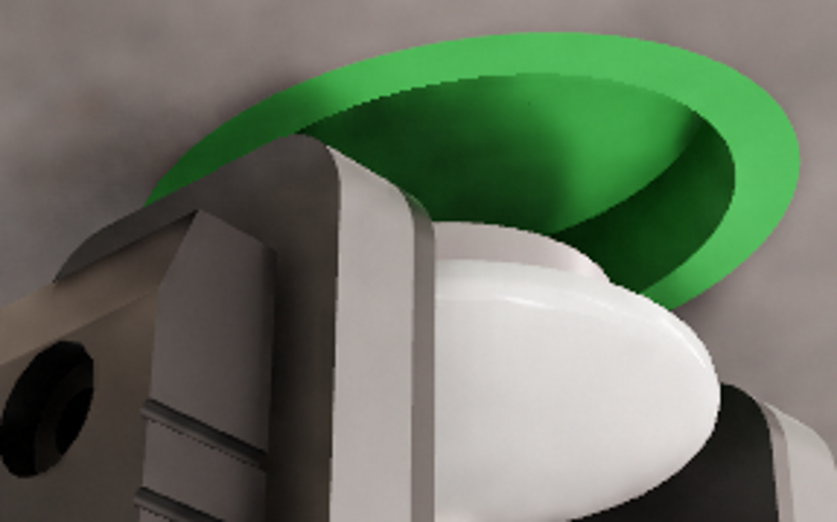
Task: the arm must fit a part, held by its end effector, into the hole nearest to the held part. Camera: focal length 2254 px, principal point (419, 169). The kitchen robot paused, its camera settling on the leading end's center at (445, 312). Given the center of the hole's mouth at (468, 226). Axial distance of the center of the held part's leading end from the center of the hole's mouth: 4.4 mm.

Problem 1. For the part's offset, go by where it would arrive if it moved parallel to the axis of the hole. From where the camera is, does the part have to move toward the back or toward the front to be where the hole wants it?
front
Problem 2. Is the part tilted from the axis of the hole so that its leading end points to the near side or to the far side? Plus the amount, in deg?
far side, 2.8°
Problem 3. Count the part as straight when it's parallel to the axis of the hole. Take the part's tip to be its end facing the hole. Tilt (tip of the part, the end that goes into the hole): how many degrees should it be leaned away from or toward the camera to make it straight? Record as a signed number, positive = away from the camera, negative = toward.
-2.8°
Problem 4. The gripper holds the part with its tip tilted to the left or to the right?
The tip is tilted to the right.
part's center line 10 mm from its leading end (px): (448, 474)
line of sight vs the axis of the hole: 60.9°
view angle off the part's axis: 60.6°
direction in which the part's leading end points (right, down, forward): [-0.01, -0.84, 0.55]
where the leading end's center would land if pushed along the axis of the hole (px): (434, 244)
